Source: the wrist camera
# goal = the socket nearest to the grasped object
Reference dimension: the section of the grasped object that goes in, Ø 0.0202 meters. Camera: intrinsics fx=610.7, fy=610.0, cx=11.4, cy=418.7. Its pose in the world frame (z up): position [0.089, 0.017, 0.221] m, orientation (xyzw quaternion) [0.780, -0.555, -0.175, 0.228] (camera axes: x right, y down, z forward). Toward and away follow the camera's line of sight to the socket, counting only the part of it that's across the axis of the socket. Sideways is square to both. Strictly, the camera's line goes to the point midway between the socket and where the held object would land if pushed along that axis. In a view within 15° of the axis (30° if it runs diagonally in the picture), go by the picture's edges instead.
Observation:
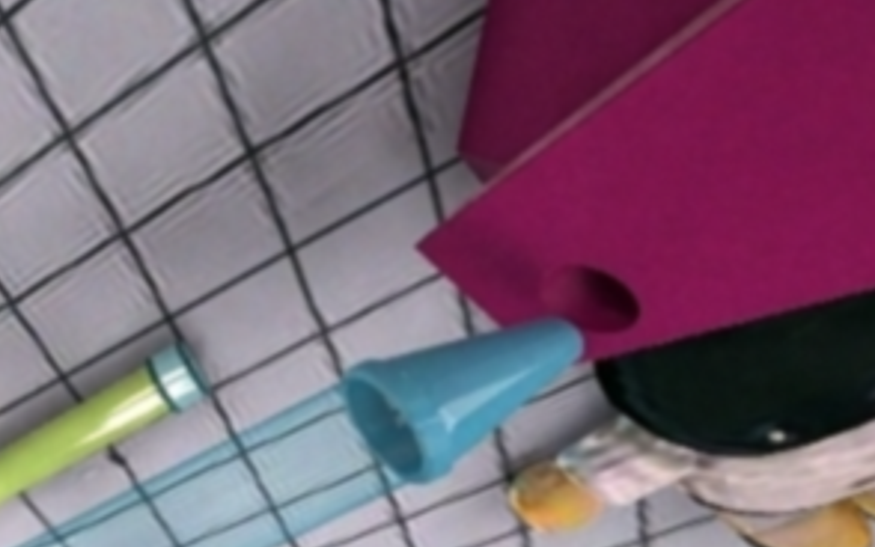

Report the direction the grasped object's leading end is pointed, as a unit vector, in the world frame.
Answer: [0.71, -0.68, -0.19]

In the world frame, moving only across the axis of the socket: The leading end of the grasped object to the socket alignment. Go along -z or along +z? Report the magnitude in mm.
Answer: 2 mm -z

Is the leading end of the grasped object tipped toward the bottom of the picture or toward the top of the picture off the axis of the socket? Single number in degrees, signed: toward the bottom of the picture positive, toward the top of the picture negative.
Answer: 14

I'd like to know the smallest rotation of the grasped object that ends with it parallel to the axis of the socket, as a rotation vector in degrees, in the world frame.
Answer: [8, 6, 9]
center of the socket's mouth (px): [586, 299]
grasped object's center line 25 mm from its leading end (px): [463, 386]
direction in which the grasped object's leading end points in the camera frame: [0.88, -0.47, -0.11]
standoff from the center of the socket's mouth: 10 mm
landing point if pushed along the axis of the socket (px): [597, 307]
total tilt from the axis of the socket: 14 deg
